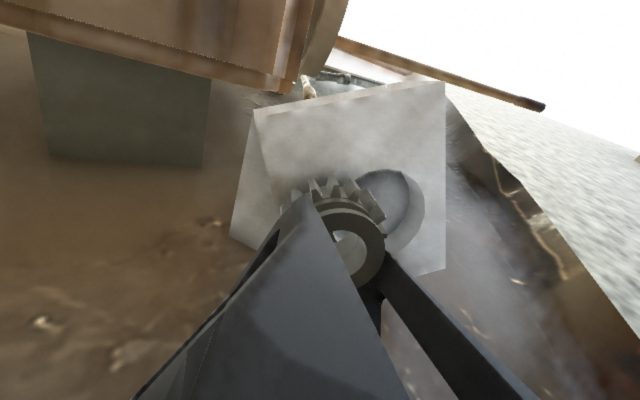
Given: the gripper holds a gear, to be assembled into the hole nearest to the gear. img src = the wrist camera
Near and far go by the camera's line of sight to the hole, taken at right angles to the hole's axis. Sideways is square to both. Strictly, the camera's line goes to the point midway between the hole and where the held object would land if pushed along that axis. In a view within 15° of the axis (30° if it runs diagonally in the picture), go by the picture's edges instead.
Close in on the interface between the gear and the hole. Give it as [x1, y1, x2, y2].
[140, 10, 520, 390]
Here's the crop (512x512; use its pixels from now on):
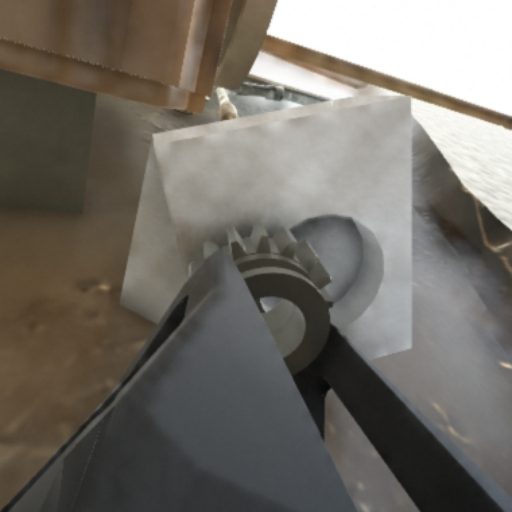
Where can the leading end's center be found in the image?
[254, 287]
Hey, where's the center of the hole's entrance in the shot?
[322, 278]
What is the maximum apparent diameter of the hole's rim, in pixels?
133
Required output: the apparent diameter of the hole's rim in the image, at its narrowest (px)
112
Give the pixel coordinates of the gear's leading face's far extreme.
[290, 332]
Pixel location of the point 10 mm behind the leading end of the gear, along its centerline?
[259, 305]
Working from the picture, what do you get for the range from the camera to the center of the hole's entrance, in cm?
12.5 cm
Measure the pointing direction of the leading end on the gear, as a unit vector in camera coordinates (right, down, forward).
[-0.12, -0.39, 0.91]
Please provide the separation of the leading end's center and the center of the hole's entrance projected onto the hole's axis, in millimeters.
2.3
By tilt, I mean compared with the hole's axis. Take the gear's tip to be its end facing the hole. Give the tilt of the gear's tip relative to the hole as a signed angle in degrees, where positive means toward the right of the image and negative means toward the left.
+5°
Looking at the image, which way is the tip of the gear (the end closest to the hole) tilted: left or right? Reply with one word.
right
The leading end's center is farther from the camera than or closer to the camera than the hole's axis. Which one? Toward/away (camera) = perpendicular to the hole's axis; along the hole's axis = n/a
Closer
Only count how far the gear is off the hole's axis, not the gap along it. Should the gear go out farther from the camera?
Yes
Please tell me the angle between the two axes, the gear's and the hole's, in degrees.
5
